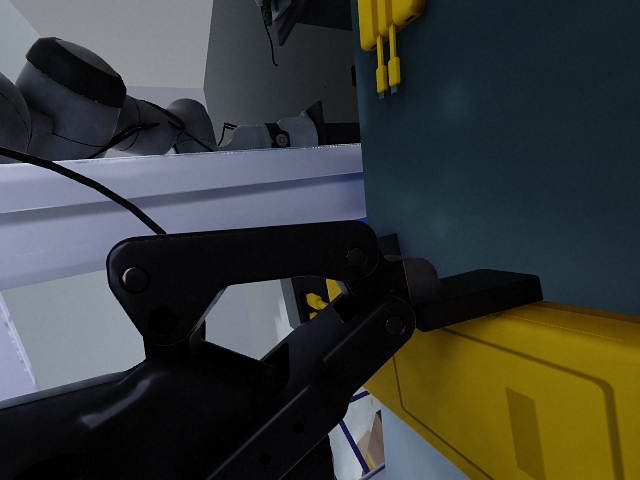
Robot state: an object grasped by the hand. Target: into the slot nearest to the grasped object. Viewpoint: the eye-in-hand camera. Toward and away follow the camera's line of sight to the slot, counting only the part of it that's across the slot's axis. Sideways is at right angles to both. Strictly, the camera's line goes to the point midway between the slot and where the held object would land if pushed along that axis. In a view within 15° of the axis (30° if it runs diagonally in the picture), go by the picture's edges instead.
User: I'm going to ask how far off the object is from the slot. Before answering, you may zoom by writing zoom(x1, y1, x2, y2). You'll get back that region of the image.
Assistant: zoom(250, 260, 350, 360)
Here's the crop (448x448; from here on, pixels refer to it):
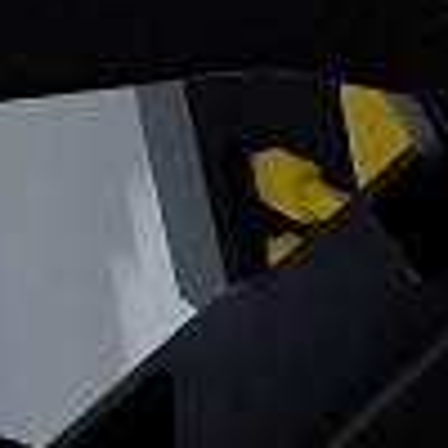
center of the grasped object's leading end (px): (262,210)
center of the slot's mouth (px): (251,207)
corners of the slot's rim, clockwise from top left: (218,145), (254,134), (283,267), (247,280)
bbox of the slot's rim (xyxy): [218, 134, 283, 280]
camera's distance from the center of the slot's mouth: 24.0 cm
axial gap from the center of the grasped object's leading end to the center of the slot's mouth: 12 mm
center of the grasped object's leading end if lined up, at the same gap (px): (274,218)
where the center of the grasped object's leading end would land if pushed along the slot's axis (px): (239,199)
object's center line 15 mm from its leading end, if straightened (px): (294,225)

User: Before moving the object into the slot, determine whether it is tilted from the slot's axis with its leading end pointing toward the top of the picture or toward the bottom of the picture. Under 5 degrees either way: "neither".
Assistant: neither

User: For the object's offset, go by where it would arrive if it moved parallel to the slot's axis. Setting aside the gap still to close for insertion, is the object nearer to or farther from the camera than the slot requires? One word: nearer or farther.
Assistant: nearer

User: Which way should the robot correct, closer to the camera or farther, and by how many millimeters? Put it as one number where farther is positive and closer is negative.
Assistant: +3 mm

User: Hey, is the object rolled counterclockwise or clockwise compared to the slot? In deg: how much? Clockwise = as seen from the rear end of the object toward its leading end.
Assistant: clockwise, 1 degree

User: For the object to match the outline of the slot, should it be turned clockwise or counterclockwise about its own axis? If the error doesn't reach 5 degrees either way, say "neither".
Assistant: neither
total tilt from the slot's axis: 2 degrees
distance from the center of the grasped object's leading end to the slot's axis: 3 mm
